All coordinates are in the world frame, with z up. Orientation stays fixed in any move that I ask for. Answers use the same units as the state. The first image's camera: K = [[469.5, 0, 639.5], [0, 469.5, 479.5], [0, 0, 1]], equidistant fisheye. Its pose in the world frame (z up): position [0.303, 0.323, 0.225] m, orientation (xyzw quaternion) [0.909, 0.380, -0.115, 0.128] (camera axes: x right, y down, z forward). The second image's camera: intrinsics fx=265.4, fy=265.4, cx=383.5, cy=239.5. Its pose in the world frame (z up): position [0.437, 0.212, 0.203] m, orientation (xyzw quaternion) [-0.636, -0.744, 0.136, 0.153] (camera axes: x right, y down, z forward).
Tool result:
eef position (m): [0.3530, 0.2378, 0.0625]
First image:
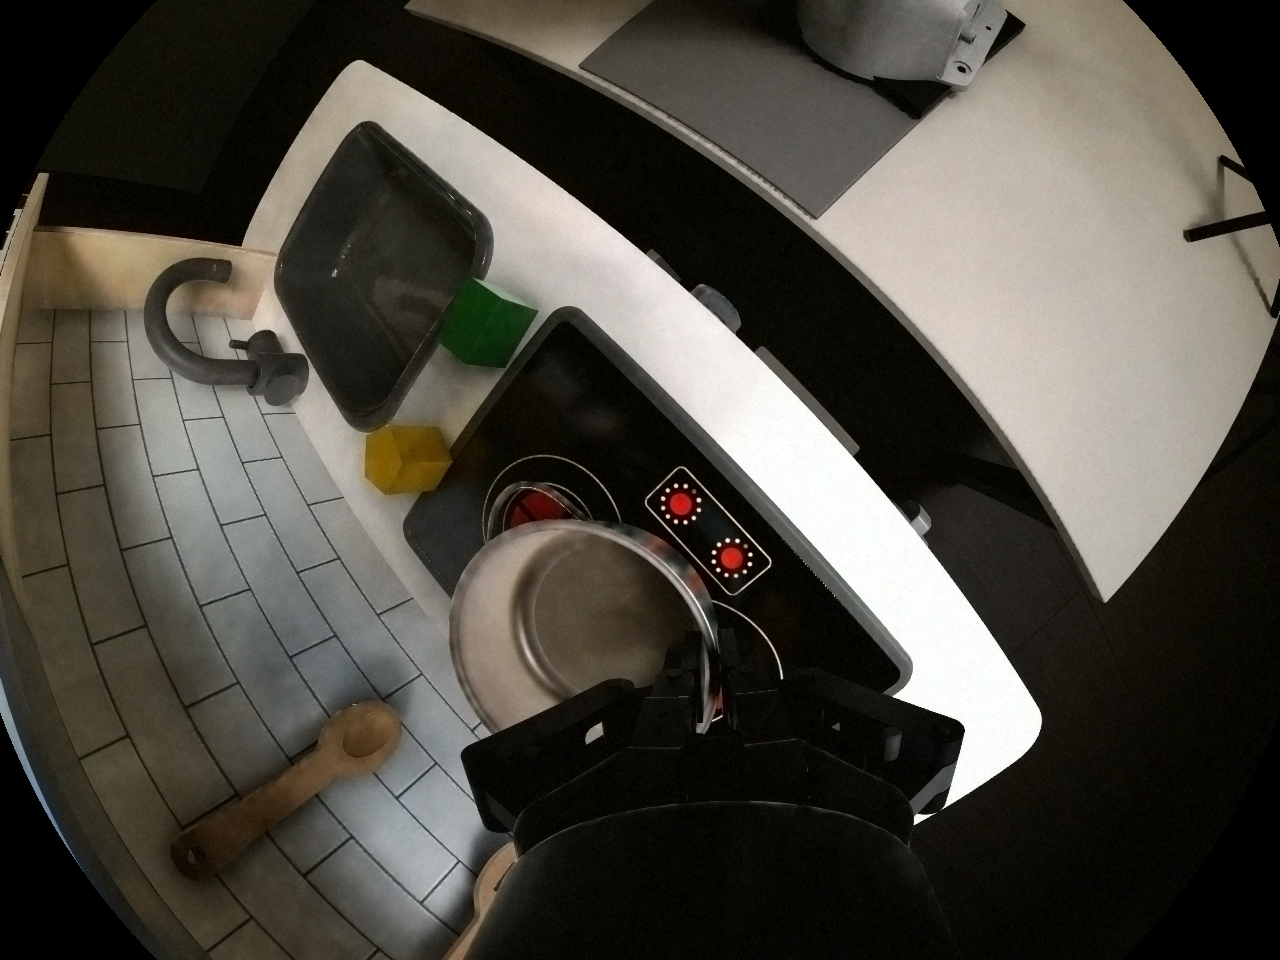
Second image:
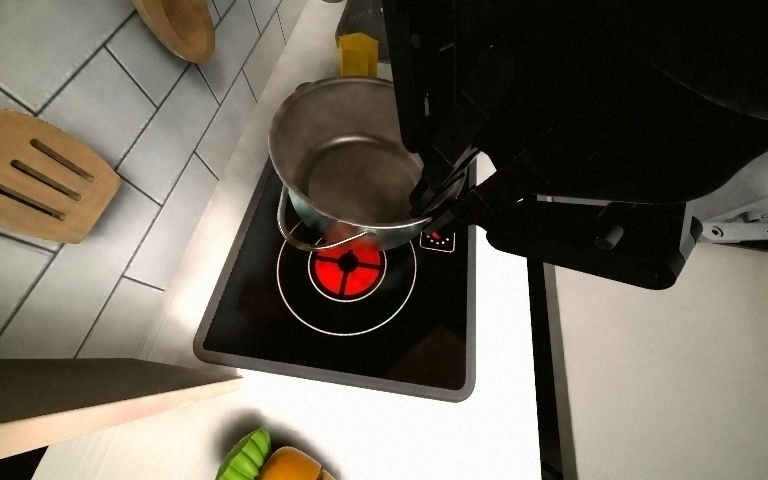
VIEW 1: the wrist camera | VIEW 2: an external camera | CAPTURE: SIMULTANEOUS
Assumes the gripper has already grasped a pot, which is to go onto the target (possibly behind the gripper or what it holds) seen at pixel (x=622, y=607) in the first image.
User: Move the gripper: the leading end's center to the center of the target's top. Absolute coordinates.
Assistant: [0.3510, 0.2384, 0.0412]
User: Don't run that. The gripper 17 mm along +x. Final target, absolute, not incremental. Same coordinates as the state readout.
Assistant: [0.3700, 0.2378, 0.0625]
